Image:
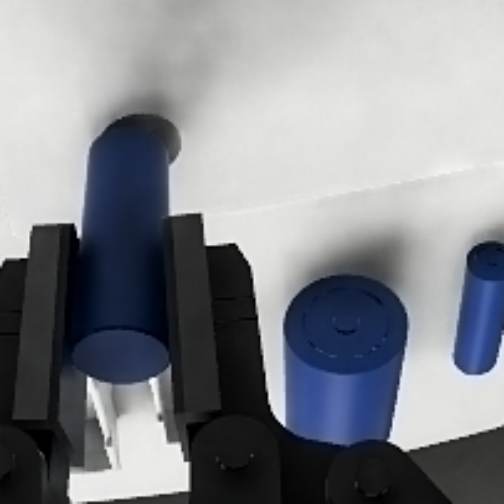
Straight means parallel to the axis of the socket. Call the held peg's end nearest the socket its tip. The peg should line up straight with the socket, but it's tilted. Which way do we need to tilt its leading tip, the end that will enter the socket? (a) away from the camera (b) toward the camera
b
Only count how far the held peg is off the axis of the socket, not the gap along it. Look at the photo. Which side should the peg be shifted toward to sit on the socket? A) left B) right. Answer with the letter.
B
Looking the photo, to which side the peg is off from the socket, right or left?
Left
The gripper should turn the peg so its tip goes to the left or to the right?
So the tip goes to the left.
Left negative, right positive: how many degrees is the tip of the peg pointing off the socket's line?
5.2°
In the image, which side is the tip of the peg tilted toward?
Right
